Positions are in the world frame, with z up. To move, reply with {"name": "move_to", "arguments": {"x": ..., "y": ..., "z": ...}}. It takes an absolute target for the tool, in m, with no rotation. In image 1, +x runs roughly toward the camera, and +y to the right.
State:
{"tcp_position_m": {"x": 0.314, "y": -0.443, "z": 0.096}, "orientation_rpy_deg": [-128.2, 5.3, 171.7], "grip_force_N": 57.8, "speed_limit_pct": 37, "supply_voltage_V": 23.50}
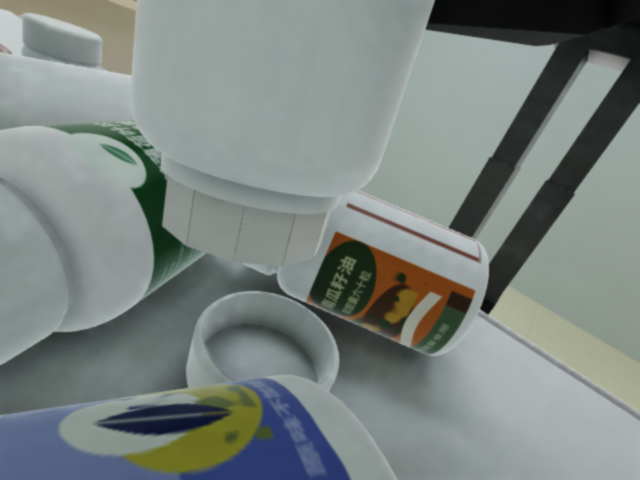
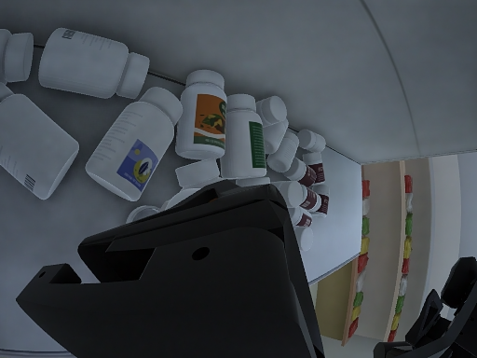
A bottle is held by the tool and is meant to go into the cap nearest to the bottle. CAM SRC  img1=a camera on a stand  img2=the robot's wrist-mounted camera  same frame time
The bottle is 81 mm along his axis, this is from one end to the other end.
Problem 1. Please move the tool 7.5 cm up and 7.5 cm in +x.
{"name": "move_to", "arguments": {"x": 0.389, "y": -0.443, "z": 0.171}}

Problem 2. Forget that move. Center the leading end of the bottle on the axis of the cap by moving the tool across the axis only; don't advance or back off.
{"name": "move_to", "arguments": {"x": 0.313, "y": -0.428, "z": 0.096}}
